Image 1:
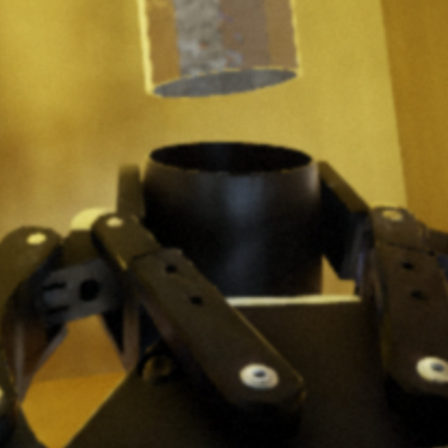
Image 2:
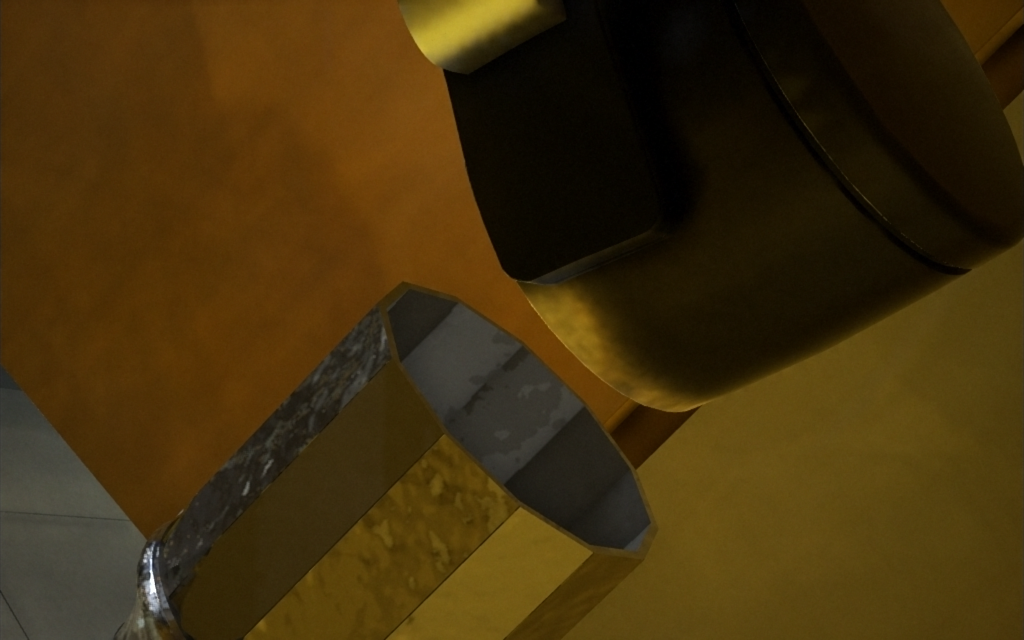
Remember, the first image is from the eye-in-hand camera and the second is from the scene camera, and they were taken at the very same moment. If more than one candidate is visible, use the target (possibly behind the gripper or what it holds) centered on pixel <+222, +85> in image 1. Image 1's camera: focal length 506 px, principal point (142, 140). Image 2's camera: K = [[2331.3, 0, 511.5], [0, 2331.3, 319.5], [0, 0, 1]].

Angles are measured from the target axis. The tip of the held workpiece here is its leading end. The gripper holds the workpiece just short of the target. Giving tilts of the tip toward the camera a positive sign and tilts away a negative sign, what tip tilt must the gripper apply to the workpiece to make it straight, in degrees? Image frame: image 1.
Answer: -13°

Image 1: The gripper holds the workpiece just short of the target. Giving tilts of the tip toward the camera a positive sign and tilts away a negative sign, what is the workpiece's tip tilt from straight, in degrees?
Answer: +13°

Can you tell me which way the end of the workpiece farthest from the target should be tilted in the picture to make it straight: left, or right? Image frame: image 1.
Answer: Right

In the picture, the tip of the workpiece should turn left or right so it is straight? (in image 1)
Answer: left

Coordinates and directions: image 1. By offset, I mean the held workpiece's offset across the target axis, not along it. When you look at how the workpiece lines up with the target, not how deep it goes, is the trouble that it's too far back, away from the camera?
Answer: No
